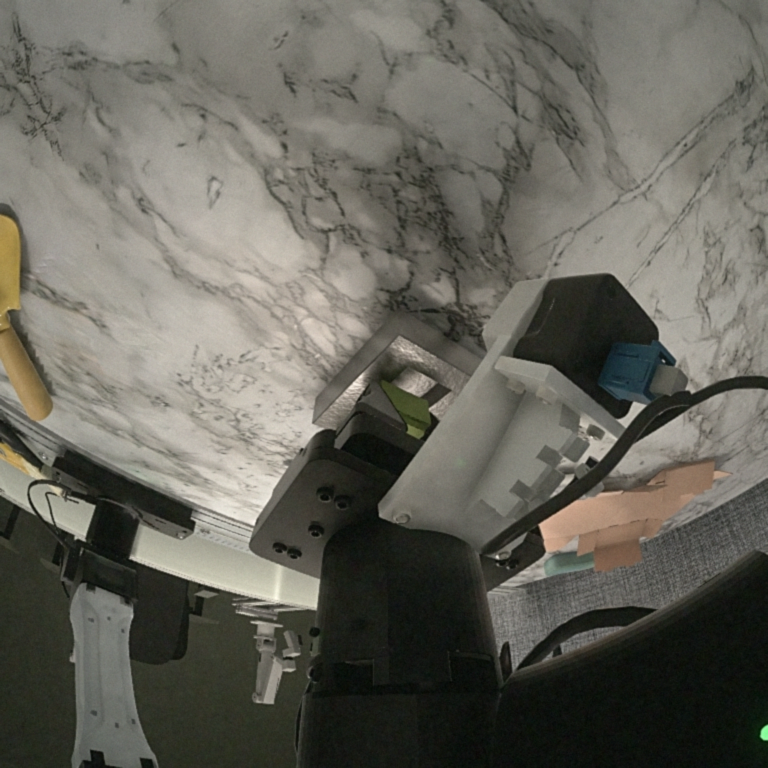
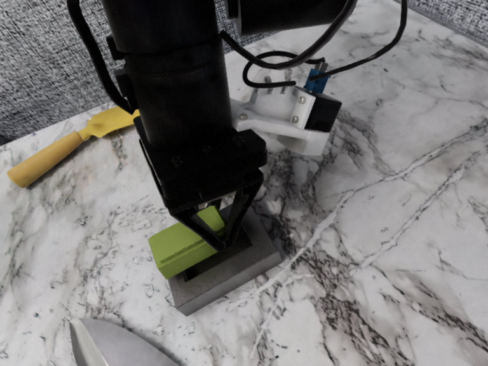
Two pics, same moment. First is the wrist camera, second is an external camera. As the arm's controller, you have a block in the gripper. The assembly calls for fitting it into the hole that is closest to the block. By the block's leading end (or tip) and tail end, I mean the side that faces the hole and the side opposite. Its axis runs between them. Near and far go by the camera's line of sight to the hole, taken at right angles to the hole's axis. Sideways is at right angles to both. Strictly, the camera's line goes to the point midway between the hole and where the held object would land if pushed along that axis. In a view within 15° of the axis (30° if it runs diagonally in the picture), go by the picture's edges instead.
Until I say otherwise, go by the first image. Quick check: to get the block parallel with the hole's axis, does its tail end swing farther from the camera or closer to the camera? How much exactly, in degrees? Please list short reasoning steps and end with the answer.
If it were straight, the block would be seen about 54° from end-on
It's seen about 48° from end-on
Its tail end leans 54 - 48 = 6° closer to the camera, so its leading end points farther from the camera
Answer: farther, 6°
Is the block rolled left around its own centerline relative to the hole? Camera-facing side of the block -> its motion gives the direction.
yes
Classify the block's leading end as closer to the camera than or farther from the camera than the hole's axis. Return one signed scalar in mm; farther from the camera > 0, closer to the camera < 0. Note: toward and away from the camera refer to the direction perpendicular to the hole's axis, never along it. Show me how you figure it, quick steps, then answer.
The first image: leading end at [375, 422], hole at [396, 408]
The second image: leading end at [195, 246], hole at [212, 248]
Let g be the gap along the axis, d the offset away from the first image's camera, and s the offset to the right in the first image
s ≈ -12.4 mm
In the first image it looks 8.4 mm out along the axis: 0.78 g + 0.62 d + 0.02 s = 8.4
In the second image it looks -11.3 mm across the axis (right is positive): -0.9 d + 0.44 s = -11.3
Solving: g = 5.9 mm, d = 6.5 mm
Answer: 6.5
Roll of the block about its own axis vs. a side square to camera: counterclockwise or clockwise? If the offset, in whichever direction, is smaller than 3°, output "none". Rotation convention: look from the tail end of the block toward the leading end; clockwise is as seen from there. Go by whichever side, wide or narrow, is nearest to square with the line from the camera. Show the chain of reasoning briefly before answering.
Across its leading end, its midline runs from [353, 413] to [397, 431]
Square to the camera, that would run from [349, 422] to [402, 422]
So it's rolled about 32° clockwise
Answer: clockwise
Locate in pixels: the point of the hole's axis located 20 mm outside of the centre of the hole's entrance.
[397, 435]
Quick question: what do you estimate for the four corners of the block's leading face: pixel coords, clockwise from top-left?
[381, 379], [428, 400], [371, 457], [329, 441]
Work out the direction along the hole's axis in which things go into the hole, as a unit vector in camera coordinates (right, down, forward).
[0.00, -0.74, 0.67]
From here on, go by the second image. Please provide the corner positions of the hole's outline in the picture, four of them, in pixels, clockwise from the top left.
[174, 251], [238, 217], [253, 244], [185, 282]
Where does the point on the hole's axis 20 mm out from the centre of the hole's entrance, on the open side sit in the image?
[204, 237]
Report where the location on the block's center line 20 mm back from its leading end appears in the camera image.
[187, 233]
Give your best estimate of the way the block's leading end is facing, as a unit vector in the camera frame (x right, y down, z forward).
[0.19, 0.68, 0.71]
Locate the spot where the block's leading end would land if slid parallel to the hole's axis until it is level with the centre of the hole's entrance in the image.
[197, 249]
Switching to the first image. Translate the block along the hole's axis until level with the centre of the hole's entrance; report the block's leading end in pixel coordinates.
[376, 415]
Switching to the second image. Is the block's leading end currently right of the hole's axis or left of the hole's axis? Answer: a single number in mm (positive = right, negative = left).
-11.0
